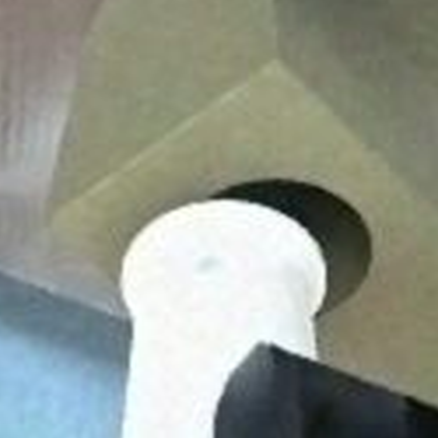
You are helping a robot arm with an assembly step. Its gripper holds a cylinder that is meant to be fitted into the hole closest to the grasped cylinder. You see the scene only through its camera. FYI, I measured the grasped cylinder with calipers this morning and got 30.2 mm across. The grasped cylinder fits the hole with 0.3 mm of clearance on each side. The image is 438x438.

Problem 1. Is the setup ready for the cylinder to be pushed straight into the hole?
No. Move the cylinder 7.5 mm right and 0.8 mm to the far side. Then guide it straight in.
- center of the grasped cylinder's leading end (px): [224, 275]
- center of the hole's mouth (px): [272, 256]
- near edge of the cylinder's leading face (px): [220, 199]
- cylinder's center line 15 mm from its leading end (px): [223, 360]
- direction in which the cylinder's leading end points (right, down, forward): [-0.02, -0.49, 0.87]

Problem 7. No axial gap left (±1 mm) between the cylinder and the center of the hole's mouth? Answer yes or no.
no
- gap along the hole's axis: 4.3 mm
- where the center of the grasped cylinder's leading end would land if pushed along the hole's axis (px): [224, 254]
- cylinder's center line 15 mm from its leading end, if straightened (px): [224, 359]
